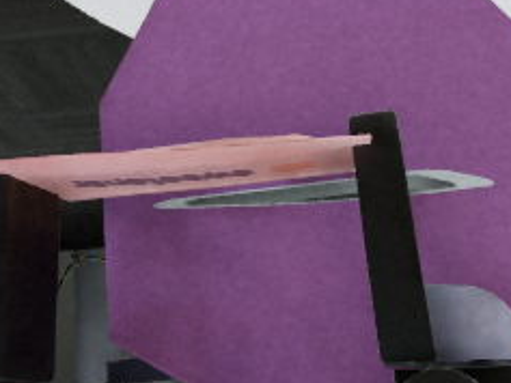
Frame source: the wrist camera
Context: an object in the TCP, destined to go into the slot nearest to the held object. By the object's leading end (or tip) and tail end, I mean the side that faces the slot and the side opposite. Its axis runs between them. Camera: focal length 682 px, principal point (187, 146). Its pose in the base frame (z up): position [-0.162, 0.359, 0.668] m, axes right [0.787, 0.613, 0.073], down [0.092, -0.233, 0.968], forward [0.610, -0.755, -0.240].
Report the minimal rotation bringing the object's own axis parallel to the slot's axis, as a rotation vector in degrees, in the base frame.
[1, 1, 0]

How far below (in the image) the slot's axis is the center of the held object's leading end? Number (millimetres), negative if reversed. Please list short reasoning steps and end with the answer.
Leading end at (208, 187), slot at (313, 194)
Gap along the axis ≈ 32.0 mm
Pushed straight in, it lands at (238, 207)
Its miss has a component of 11.0 px down in the image
Scale that way ≈ 4.1 px/mm
Offset = 11.0 / 4.1 = 2.7 mm
Answer: 2.7

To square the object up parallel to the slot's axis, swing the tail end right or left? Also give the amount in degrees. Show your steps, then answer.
Leading end at (208, 187)
30 mm back along its center line: (164, 154)
If it were straight, that would be at (165, 157)
The difference has a component of 1.4 px left
At about 6.03 px/mm, that's 1.4 / 6.03 = 0.2 mm
Its tail end leans asin(0.2 / 30) = 0° that way
Answer: 0 degrees

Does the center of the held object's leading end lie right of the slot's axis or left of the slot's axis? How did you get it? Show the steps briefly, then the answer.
Leading end at (208, 187), slot at (313, 194)
Gap along the axis ≈ 32.0 mm
Pushed straight in, it lands at (238, 207)
Its miss has a component of 75.0 px left
Scale that way ≈ 4.13 px/mm
Offset = 75.0 / 4.13 = 18.2 mm
Answer: Left
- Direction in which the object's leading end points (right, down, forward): [0.27, 0.23, 0.94]
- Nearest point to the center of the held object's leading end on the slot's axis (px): (299, 169)
